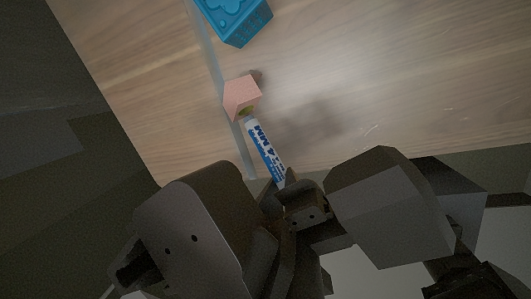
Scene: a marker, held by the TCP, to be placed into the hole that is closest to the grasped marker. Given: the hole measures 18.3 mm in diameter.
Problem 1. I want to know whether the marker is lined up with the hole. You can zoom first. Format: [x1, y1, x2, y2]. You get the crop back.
[190, 70, 290, 170]
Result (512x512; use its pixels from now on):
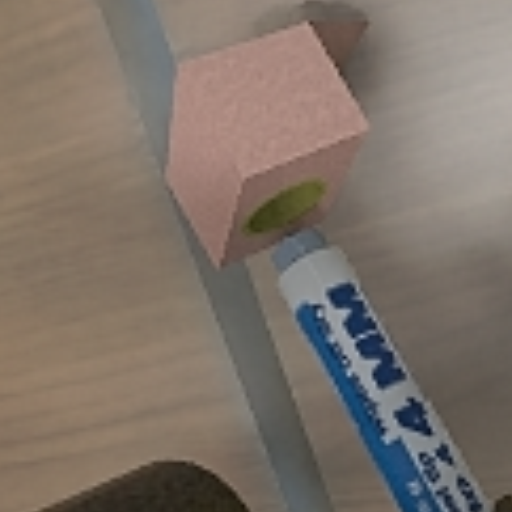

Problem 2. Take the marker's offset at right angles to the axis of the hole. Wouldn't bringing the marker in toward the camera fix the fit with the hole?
Yes

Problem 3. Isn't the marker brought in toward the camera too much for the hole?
No

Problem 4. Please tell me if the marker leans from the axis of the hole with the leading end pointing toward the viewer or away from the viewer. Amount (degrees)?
Away, 5°

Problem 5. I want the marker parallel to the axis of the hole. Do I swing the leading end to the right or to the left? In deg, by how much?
Left, 1°

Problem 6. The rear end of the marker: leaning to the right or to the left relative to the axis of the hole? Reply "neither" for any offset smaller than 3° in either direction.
neither

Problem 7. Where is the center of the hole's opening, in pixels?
[284, 208]

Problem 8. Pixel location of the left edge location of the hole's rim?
[248, 229]

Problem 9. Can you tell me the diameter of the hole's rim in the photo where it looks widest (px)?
84 px

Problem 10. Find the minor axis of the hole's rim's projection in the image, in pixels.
28 px

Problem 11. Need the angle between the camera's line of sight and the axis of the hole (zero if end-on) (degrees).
71°

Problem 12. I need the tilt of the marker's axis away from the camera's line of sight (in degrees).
68°

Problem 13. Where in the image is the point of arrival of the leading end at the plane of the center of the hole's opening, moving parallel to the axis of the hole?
[286, 226]
